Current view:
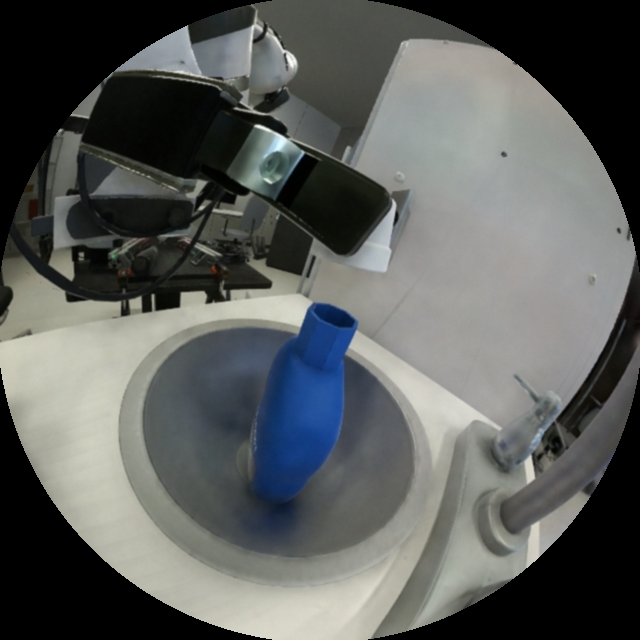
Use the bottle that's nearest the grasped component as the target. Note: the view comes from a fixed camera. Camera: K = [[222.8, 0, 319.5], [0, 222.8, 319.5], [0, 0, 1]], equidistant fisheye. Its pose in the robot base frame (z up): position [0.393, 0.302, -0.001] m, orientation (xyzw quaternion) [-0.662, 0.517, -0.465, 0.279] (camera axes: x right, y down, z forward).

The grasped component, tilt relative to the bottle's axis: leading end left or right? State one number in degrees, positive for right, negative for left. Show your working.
Leading end at (348, 261)
10 mm back along its center line: (355, 232)
If it were straight, that would be at (359, 233)
The difference has a component of 4.2 px left
At about 3.12 px/mm, that's 4.2 / 3.12 = 1.3 mm
Its upper end leans asin(1.3 / 10) = 7° that way, so its leading end points right
Answer: 7
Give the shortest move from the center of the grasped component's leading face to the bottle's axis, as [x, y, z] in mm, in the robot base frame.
[2.0, -2.7, 0.0]
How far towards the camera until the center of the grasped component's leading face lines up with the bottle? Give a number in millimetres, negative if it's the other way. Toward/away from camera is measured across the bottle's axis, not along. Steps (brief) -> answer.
Leading end at (348, 261), bottle at (334, 315)
Gap along the axis ≈ 20.5 mm
Pushed straight on, it lands at (327, 315)
Its miss has a component of 2.5 px towards the camera
Scale that way ≈ 1.04 px/mm
Offset = 2.5 / 1.04 = 2.4 mm
Answer: -2.4
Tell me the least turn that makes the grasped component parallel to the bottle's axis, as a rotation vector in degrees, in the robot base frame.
[7, -3, 0]
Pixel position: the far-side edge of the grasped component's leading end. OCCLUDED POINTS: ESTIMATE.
(350, 258)
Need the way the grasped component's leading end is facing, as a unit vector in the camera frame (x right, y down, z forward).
[-0.20, 0.90, 0.38]
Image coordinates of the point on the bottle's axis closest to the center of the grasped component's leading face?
(355, 263)
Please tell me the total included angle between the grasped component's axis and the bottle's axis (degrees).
8°
